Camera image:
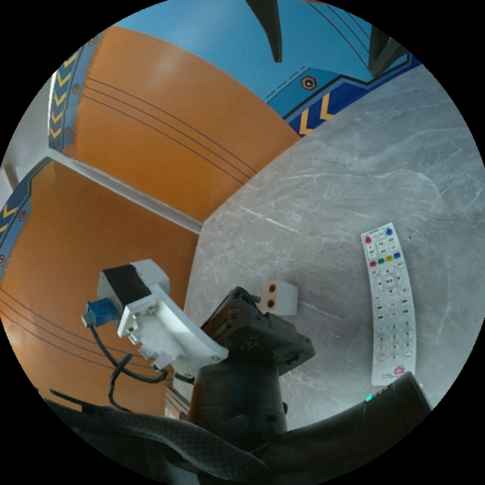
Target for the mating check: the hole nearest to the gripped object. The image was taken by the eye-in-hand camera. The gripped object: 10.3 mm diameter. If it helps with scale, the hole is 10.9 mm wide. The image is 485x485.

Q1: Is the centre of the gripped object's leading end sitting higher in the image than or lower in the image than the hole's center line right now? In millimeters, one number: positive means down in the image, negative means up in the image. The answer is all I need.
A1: 0

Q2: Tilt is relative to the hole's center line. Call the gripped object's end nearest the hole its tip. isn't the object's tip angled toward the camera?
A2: no

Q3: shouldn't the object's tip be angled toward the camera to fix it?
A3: yes
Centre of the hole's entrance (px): (270, 303)
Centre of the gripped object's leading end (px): (258, 299)
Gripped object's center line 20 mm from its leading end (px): (246, 297)
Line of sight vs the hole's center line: 44 deg
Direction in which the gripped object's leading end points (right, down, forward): [0.73, 0.37, 0.57]
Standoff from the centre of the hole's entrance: 24 mm
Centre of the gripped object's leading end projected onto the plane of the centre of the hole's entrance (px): (270, 303)
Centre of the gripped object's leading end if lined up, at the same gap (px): (258, 300)
